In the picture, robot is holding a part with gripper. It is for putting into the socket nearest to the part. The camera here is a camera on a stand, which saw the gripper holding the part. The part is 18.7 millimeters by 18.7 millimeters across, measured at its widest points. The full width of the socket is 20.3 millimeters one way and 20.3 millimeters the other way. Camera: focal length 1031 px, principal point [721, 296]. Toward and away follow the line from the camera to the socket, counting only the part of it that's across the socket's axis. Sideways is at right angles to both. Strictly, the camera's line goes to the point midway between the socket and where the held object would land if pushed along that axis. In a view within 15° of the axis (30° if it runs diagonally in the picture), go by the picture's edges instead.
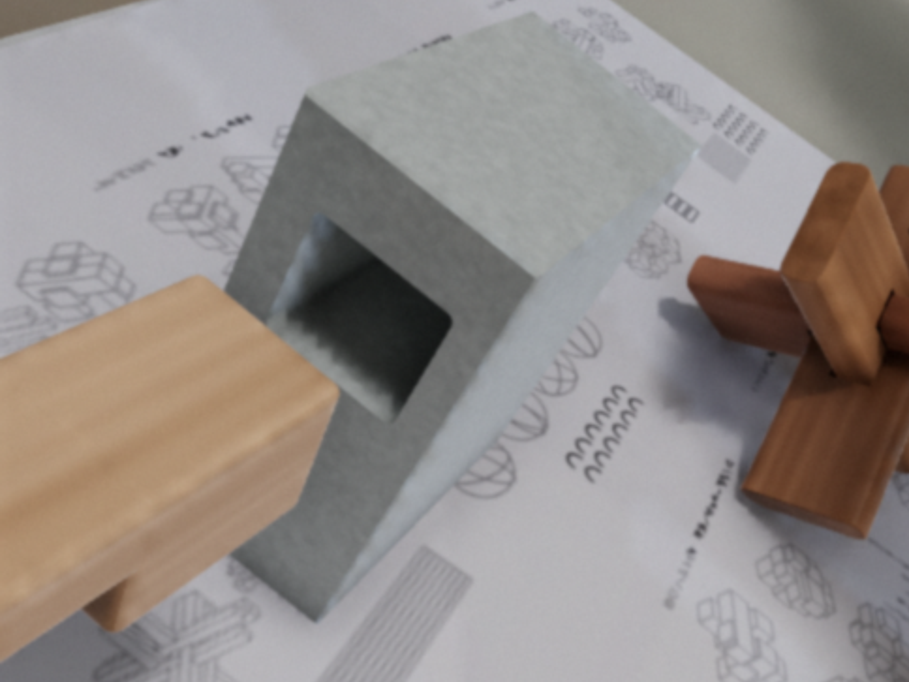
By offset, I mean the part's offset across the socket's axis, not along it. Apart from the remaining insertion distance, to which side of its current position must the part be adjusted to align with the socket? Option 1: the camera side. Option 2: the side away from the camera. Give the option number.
2
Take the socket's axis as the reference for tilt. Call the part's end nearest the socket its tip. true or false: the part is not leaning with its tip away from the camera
true
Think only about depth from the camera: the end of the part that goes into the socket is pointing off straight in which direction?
Toward the camera
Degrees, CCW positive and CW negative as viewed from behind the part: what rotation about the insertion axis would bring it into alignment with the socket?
-4°
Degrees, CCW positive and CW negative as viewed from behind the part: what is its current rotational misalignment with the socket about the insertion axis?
4°
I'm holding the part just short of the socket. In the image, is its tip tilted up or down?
Down
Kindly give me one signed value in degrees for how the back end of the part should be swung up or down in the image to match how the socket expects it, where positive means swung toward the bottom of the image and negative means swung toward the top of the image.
+4°
